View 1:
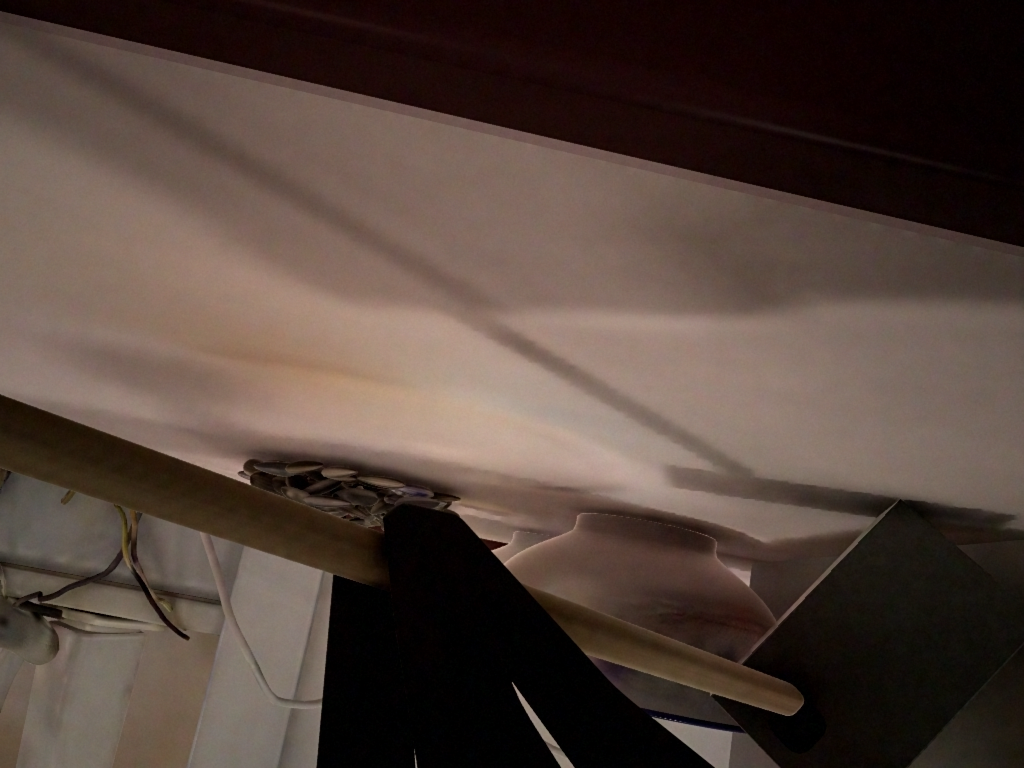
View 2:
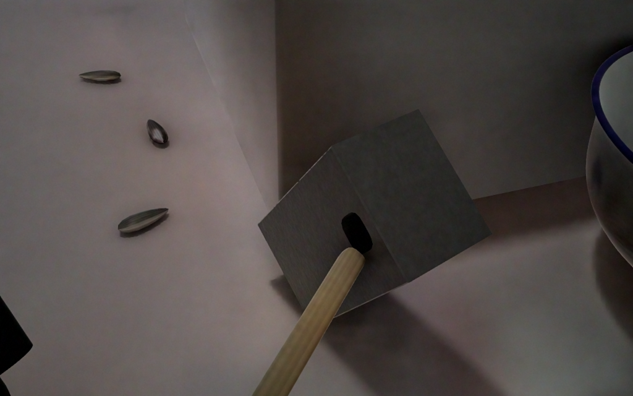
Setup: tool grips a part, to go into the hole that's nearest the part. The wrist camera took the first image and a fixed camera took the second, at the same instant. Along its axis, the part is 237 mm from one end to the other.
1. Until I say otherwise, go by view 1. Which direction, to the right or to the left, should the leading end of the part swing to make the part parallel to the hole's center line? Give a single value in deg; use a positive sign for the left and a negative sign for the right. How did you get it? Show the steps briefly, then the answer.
Leading end at (790, 700)
50 mm back along its center line: (699, 668)
If it were straight, that would be at (813, 713)
The difference has a component of 109.9 px to the left
At about 5.15 px/mm, that's 109.9 / 5.15 = 21.3 mm
Its tail end leans asin(21.3 / 50) = 25° that way, so its leading end points to the right
Answer: 25

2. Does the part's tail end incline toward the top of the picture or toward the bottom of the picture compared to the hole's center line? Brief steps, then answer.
Leading end at (790, 700)
50 mm back along its center line: (699, 668)
If it were straight, that would be at (813, 713)
The difference has a component of 42.7 px toward the top of the picture
At about 5.29 px/mm, that's 42.7 / 5.29 = 8.1 mm
Its tail end leans asin(8.1 / 50) = 9° that way, so its leading end points toward the bottom of the picture
Answer: Up

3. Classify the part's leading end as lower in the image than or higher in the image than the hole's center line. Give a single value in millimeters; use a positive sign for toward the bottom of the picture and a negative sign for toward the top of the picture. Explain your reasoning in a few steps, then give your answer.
Leading end at (790, 700), hole at (797, 723)
Gap along the axis ≈ 2.2 mm
Pushed straight in, it lands at (789, 699)
Its miss has a component of 24.0 px toward the top of the picture
Scale that way ≈ 4.3 px/mm
Offset = 24.0 / 4.3 = 5.6 mm
Answer: -5.6

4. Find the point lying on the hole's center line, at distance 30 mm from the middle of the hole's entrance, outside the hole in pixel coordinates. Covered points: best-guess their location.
(810, 734)

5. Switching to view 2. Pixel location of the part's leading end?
(354, 254)

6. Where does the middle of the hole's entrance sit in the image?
(356, 233)

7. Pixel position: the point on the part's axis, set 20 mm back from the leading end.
(324, 305)

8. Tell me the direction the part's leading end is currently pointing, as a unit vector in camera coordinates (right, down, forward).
[0.44, -0.62, 0.65]

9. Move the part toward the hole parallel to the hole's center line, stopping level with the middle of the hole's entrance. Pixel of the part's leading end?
(360, 251)

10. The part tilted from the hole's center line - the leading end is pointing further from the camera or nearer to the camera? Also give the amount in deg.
14° further
